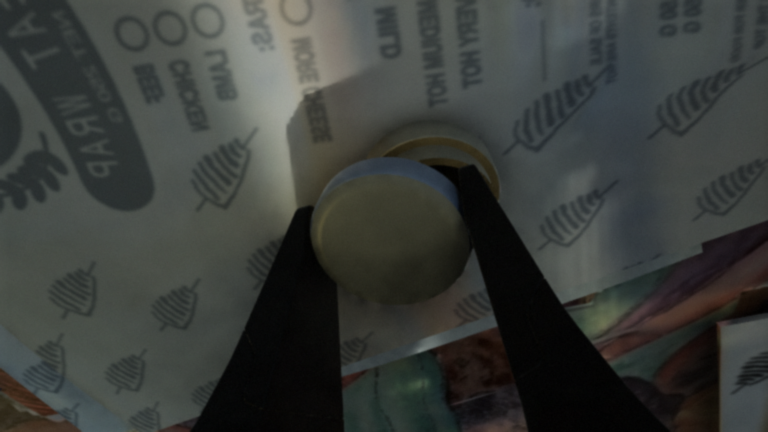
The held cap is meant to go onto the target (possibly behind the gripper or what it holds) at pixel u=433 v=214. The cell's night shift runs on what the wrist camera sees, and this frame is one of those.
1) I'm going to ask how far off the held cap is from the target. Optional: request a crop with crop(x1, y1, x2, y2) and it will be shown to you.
crop(200, 50, 570, 420)
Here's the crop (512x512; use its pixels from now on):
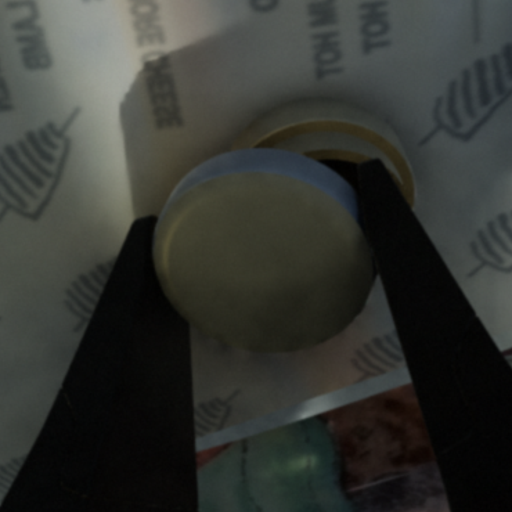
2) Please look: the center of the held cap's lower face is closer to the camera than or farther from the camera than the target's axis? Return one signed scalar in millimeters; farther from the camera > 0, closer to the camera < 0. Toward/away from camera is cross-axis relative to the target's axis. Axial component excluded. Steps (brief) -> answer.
Leading end at [267, 244], target at [323, 227]
Gap along the axis ≈ 5.8 mm
Pushed straight on, it lands at [265, 226]
Its miss has a component of 8.8 px closer to the camera
Scale that way ≈ 4.28 px/mm
Offset = 8.8 / 4.28 = 2.1 mm
So: -2.1
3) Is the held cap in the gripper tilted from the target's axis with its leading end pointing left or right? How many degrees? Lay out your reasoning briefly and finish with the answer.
Leading end at [267, 244]
10 mm back along its center line: [259, 276]
If it were straight, that would be at [269, 279]
The difference has a component of 9.4 px left
At about 5.86 px/mm, that's 9.4 / 5.86 = 1.6 mm
Its rear end leans asin(1.6 / 10) = 9° that way, so its leading end points right
So: 9° right
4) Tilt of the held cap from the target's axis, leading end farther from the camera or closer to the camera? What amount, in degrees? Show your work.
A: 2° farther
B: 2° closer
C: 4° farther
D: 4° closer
Leading end at [267, 244]
10 mm back along its center line: [259, 276]
If it were straight, that would be at [269, 279]
The difference has a component of 3.4 px closer to the camera
At about 4.56 px/mm, that's 3.4 / 4.56 = 0.7 mm
Its rear end leans asin(0.7 / 10) = 4° that way, so its leading end points farther from the camera
So: C
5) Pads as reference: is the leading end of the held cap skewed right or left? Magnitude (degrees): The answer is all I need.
0°
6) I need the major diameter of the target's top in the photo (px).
177
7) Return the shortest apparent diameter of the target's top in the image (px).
143
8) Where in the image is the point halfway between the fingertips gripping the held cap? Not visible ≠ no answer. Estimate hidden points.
[253, 203]
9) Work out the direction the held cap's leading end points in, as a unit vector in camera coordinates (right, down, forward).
[0.14, -0.53, 0.84]
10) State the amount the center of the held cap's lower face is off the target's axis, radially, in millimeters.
11.0
